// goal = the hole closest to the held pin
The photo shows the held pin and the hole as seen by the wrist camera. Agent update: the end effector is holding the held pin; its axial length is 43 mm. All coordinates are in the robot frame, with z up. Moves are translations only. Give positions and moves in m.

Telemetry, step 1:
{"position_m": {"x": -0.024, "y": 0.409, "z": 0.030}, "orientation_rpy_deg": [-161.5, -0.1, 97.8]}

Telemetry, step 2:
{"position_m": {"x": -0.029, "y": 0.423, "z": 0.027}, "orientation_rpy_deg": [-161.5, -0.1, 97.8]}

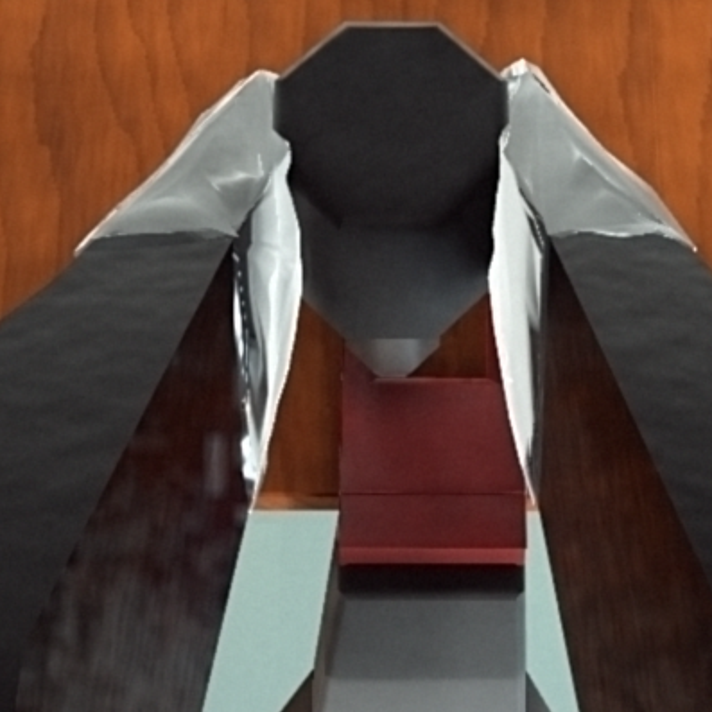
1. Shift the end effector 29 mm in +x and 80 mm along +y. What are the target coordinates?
{"x": 0.000, "y": 0.503, "z": 0.027}
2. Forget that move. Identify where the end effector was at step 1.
{"x": -0.024, "y": 0.409, "z": 0.030}
